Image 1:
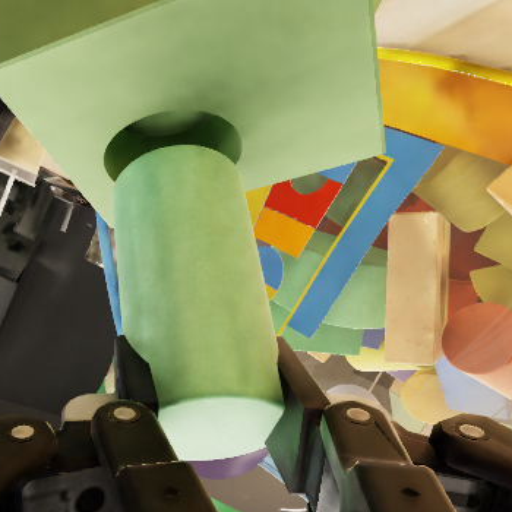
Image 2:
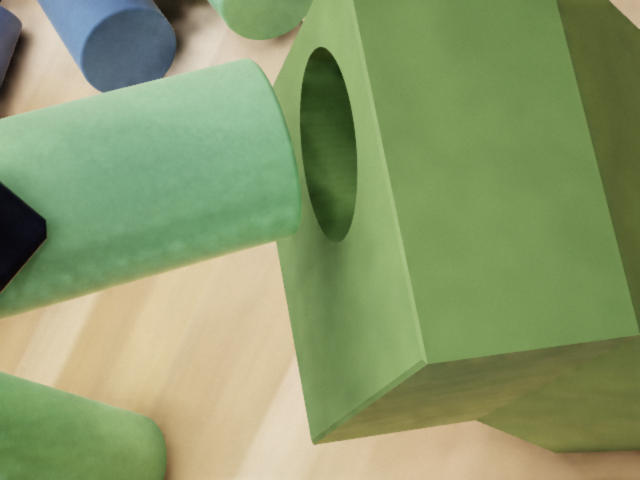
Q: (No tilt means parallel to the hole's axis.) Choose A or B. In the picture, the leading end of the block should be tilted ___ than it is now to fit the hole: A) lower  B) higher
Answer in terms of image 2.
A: A
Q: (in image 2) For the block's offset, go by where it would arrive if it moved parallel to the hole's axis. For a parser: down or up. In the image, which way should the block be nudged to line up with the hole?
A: down
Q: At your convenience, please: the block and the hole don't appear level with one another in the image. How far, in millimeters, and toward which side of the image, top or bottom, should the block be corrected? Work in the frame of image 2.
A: Toward the bottom, 0.7 mm
